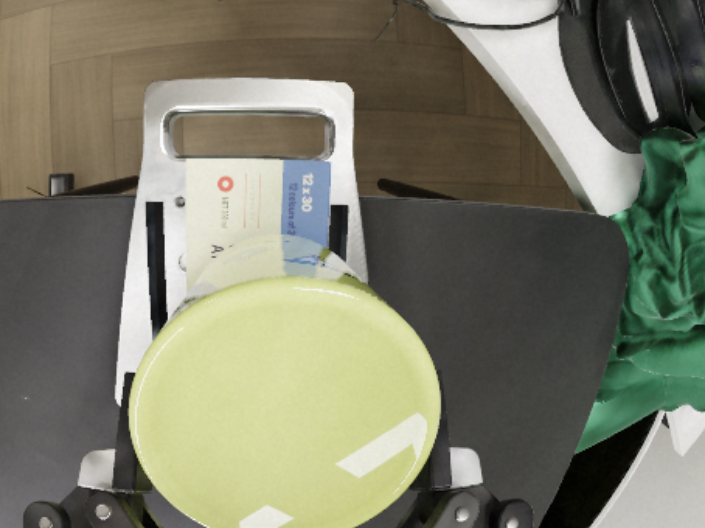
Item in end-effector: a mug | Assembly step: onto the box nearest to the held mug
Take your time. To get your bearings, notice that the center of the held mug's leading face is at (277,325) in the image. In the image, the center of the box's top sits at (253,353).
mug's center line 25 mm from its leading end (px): (278,344)
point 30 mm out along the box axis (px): (252,380)
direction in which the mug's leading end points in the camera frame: [0.01, -0.17, 0.99]
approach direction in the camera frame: [0.01, -0.23, 0.97]
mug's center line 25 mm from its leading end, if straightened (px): (278,348)
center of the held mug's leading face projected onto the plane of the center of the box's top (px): (275,309)
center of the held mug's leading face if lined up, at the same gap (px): (252,372)

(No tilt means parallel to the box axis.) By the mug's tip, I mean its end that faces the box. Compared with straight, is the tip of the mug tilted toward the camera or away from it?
The tip is tilted 4° away from the camera.

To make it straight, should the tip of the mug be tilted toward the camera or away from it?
The tip should be tilted 4° toward the camera.

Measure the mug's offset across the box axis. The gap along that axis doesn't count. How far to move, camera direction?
25.4 mm away from the camera.

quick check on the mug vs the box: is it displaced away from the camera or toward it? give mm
toward the camera, 25.4 mm

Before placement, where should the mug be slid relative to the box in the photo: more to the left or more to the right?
It should be slid more to the left.

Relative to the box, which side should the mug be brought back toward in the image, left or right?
Left
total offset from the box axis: 28.0 mm
